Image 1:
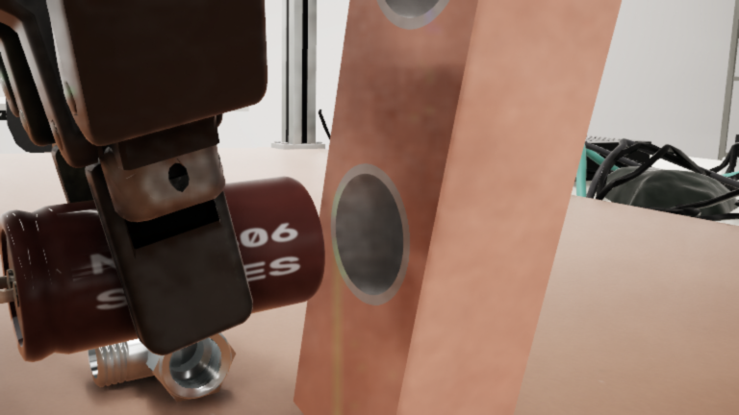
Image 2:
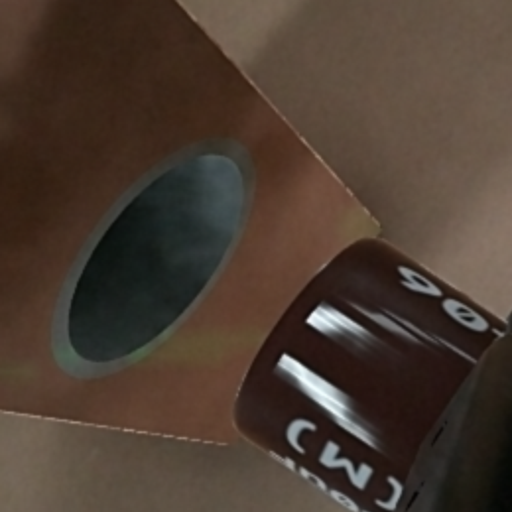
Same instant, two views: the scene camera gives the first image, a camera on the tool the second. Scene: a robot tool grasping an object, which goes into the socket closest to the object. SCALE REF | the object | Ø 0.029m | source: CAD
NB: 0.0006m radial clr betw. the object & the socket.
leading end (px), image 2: (305, 330)
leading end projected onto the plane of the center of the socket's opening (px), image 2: (166, 240)
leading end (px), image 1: (297, 238)

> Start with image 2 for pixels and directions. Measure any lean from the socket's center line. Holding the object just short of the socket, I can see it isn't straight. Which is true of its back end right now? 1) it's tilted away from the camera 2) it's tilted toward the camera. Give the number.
1

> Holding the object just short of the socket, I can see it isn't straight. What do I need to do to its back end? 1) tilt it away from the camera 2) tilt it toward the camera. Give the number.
2
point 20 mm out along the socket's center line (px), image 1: (295, 242)
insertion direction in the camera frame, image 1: [0.83, -0.07, 0.55]
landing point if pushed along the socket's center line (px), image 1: (373, 230)
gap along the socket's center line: 20.9 mm
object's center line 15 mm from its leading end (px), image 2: (407, 398)
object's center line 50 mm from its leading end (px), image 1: (66, 278)
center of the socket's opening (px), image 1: (367, 234)
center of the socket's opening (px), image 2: (162, 259)

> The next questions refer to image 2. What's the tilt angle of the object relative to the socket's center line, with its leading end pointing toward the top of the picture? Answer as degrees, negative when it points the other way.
1.1

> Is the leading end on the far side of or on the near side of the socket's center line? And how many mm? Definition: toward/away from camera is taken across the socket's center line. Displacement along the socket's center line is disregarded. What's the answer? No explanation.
near side, 2.1 mm

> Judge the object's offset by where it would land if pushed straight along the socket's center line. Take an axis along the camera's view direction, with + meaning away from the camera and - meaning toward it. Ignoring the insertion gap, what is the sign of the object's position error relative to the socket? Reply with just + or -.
-
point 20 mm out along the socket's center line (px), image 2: (293, 344)
